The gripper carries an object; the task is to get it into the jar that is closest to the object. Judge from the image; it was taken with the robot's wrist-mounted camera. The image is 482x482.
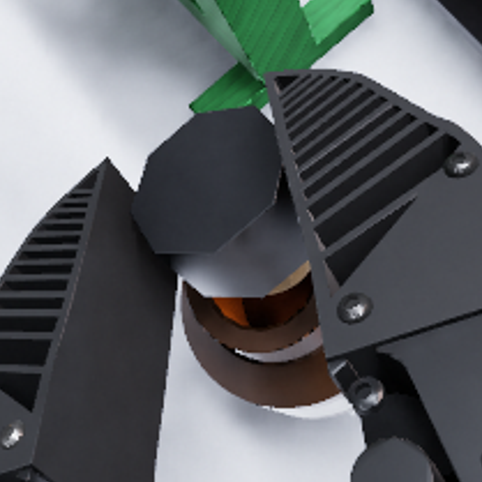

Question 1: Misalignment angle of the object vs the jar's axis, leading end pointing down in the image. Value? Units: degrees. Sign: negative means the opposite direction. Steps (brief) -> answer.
Leading end at [275, 251]
20 mm back along its center line: [229, 202]
If it were straight, that would be at [245, 220]
The difference has a component of 21.6 px up in the image
At about 5.17 px/mm, that's 21.6 / 5.17 = 4.2 mm
Its back end leans asin(4.2 / 20) = 12° that way, so its leading end points down in the image
Answer: 12
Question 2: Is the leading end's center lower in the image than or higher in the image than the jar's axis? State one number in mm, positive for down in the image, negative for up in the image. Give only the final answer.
-2.6
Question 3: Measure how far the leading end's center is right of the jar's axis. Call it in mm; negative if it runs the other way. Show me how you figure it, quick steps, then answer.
Leading end at [275, 251], jar at [259, 271]
Gap along the axis ≈ 4.1 mm
Pushed straight in, it lands at [280, 256]
Its miss has a component of 21.6 px right
Scale that way ≈ 4.66 px/mm
Offset = 21.6 / 4.66 = 4.6 mm
Answer: 4.6
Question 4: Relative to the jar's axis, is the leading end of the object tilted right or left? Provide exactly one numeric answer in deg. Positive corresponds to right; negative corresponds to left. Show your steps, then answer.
Leading end at [275, 251]
20 mm back along its center line: [229, 202]
If it were straight, that would be at [245, 220]
The difference has a component of 17.5 px left
At about 5.3 px/mm, that's 17.5 / 5.3 = 3.3 mm
Its back end leans asin(3.3 / 20) = 9° that way, so its leading end points right
Answer: 9
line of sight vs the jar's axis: 22°
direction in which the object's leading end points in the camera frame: [0.50, 0.50, 0.70]
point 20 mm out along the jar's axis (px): [228, 243]
